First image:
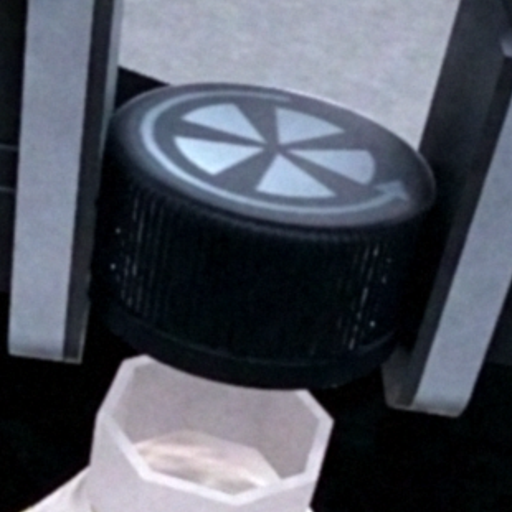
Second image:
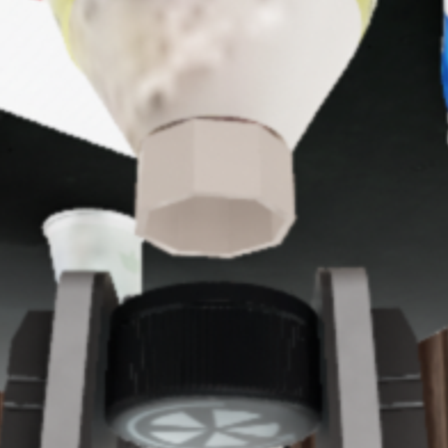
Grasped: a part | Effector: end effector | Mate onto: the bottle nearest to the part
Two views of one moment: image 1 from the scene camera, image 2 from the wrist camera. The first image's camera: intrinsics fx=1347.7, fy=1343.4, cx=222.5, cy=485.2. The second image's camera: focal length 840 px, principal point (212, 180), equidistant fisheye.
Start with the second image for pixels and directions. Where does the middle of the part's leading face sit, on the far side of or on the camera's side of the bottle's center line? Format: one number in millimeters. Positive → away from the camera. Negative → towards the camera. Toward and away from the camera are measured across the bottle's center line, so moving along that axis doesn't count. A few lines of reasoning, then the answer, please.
The second image: leading end at (214, 327), bottle at (213, 227)
The first image: leading end at (244, 298), bottle at (217, 418)
Let g be the gap along the axis, d the offset away from the second image's camera, and s the offset to the right in the second image
s ≈ 0.0 mm
In the second image it looks 15.1 mm out along the axis: 0.91 g + 0.41 d = 15.1
In the first image it looks 12.2 mm out along the axis: 0.75 g - 0.66 d + 0.05 s = 12.2
Solving: g = 16.5 mm, d = 0.2 mm
Answer: 0.2
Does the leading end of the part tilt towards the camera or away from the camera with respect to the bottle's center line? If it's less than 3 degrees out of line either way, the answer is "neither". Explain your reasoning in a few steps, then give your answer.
Leading end at (214, 327)
10 mm back along its center line: (214, 389)
If it were straight, that would be at (214, 391)
The difference has a component of 1.6 px towards the camera
At about 1.52 px/mm, that's 1.6 / 1.52 = 1.1 mm
Its tail end leans asin(1.1 / 10) = 6° that way, so its leading end points away from the camera
Answer: away
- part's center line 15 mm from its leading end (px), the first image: (272, 159)
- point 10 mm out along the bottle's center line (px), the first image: (233, 347)
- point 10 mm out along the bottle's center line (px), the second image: (213, 287)
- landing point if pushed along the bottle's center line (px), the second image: (213, 228)
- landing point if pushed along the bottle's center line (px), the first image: (217, 419)
